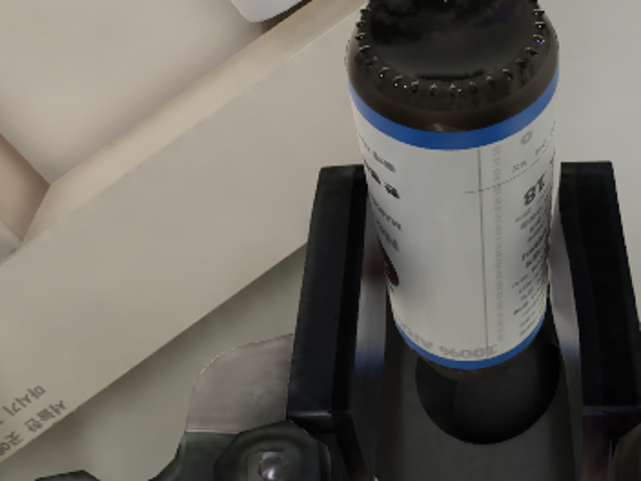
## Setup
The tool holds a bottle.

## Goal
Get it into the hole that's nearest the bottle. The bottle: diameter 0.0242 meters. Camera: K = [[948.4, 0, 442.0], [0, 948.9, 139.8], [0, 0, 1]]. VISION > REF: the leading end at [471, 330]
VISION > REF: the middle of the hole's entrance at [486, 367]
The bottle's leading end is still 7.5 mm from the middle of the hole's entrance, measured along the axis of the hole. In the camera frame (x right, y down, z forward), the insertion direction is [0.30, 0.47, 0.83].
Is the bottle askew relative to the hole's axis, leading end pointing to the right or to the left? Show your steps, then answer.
Leading end at [471, 330]
50 mm back along its center line: [458, 140]
If it were straight, that would be at [359, 204]
The difference has a component of 92.7 px to the right
At about 7.74 px/mm, that's 92.7 / 7.74 = 12.0 mm
Its rear end leans asin(12.0 / 50) = 14° that way, so its leading end points to the left
Final answer: Left
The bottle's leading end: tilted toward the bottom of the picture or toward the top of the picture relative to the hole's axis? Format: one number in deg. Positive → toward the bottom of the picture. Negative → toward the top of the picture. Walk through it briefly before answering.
Leading end at [471, 330]
50 mm back along its center line: [458, 140]
If it were straight, that would be at [359, 204]
The difference has a component of 58.2 px toward the top of the picture
At about 7.16 px/mm, that's 58.2 / 7.16 = 8.1 mm
Its rear end leans asin(8.1 / 50) = 9° that way, so its leading end points toward the bottom of the picture
Final answer: +9
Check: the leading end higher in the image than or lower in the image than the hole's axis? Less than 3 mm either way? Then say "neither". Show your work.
Leading end at [471, 330], hole at [486, 367]
Gap along the axis ≈ 7.5 mm
Pushed straight in, it lands at [482, 344]
Its miss has a component of 23.5 px toward the top of the picture
Scale that way ≈ 5.73 px/mm
Offset = 23.5 / 5.73 = 4.1 mm
Final answer: Higher
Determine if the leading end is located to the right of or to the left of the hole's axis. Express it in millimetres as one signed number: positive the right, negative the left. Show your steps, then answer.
Leading end at [471, 330], hole at [486, 367]
Gap along the axis ≈ 7.5 mm
Pushed straight in, it lands at [482, 344]
Its miss has a component of 2.9 px to the left
Scale that way ≈ 5.67 px/mm
Offset = 2.9 / 5.67 = 0.5 mm
Final answer: -0.5
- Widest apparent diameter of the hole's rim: 151 px
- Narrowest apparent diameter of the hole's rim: 141 px
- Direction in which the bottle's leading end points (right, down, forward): [0.06, 0.63, 0.77]
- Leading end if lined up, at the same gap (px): [474, 354]
